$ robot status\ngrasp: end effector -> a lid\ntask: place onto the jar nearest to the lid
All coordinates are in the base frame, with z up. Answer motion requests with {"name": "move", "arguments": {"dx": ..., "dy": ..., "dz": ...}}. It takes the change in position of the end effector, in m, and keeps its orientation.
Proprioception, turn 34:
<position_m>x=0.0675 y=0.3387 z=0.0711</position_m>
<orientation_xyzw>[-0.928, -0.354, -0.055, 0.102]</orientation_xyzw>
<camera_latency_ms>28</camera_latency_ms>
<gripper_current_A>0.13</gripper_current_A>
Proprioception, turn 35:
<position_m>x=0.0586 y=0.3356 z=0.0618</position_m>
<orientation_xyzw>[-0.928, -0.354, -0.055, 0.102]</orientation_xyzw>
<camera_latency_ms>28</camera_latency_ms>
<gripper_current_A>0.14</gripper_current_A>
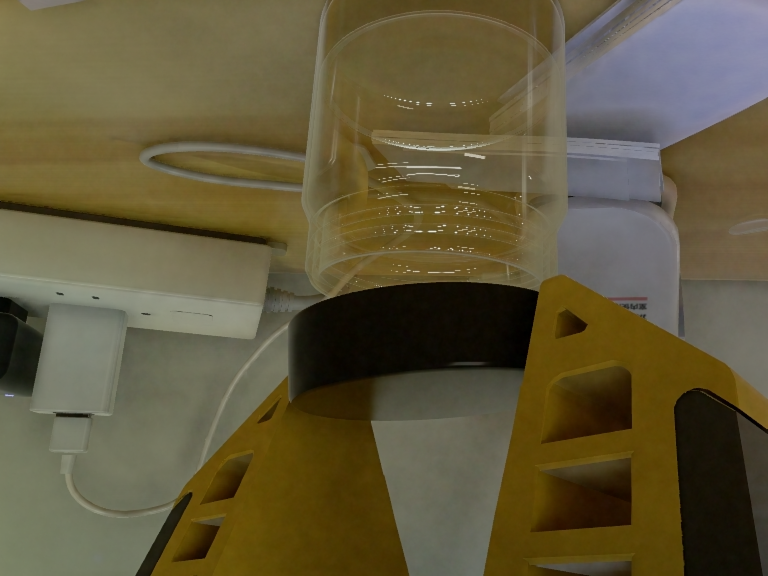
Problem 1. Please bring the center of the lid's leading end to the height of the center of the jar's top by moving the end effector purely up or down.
{"name": "move", "arguments": {"dx": 0.0000, "dy": 0.0000, "dz": -0.0065}}
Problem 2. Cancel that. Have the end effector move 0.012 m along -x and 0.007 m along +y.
{"name": "move", "arguments": {"dx": -0.0120, "dy": 0.0070, "dz": 0.0000}}
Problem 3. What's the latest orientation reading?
[-0.928, -0.354, -0.055, 0.102]
